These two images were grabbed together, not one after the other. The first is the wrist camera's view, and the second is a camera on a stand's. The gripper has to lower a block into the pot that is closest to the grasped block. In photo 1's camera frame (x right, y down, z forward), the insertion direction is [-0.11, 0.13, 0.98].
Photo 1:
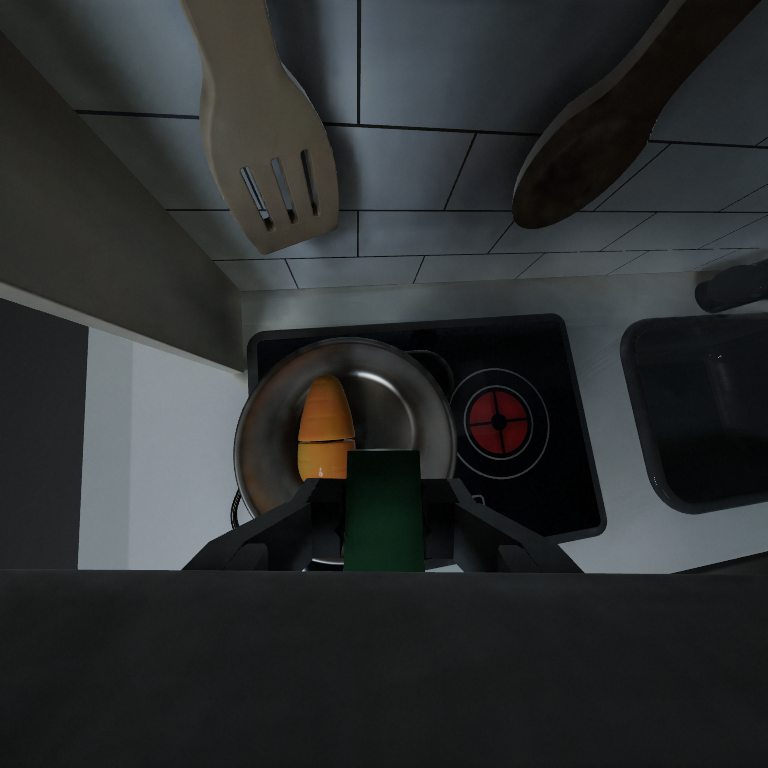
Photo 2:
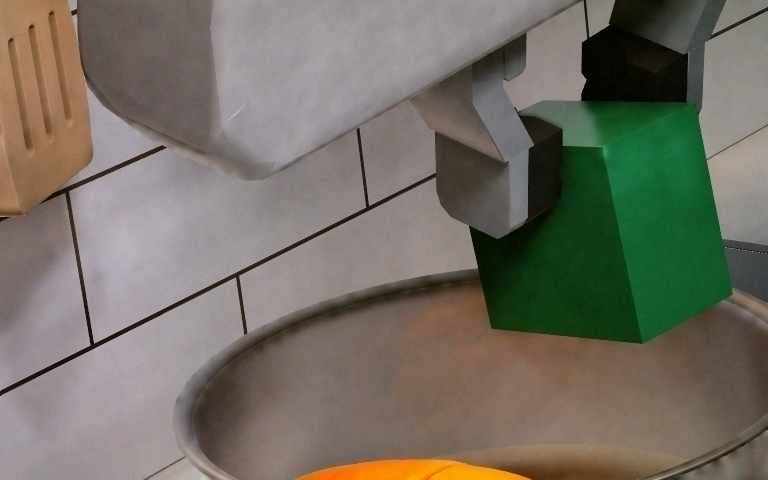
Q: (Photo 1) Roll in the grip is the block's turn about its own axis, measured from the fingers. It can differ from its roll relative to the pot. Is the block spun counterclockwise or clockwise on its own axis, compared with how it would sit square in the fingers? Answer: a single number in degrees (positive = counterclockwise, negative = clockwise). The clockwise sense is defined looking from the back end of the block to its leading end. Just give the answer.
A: 0.6
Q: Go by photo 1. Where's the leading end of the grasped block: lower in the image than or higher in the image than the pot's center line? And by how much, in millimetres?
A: lower, 20.8 mm
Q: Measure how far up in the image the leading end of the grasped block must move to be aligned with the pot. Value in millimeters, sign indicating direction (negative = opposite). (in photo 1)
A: 20.8
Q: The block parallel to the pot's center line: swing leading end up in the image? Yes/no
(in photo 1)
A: yes
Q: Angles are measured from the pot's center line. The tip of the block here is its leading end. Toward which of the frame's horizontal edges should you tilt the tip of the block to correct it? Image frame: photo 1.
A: Toward the top edge
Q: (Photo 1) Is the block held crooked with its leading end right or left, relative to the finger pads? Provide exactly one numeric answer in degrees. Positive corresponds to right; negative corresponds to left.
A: -5.2
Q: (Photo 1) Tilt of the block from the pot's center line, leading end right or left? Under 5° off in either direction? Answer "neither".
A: neither
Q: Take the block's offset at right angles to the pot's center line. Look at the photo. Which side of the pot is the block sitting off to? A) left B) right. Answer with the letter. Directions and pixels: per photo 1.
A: B
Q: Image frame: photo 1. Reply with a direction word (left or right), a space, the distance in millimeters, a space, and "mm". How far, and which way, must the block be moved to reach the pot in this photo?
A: left 13.4 mm
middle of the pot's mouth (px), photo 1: (351, 443)
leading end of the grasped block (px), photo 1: (377, 490)
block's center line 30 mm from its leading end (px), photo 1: (382, 505)
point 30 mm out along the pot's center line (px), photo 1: (349, 452)
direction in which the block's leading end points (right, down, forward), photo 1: [-0.09, 0.25, 0.96]
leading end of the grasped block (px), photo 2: (610, 312)
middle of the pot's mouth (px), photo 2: (487, 376)
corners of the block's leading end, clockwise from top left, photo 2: (490, 329), (581, 282), (733, 294), (643, 344)
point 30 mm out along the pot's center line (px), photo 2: (471, 228)
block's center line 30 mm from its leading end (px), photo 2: (579, 159)
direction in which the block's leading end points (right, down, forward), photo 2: [0.22, 0.94, 0.26]
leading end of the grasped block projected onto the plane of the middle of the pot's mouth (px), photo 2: (616, 373)
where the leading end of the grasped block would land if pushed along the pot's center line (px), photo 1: (375, 482)
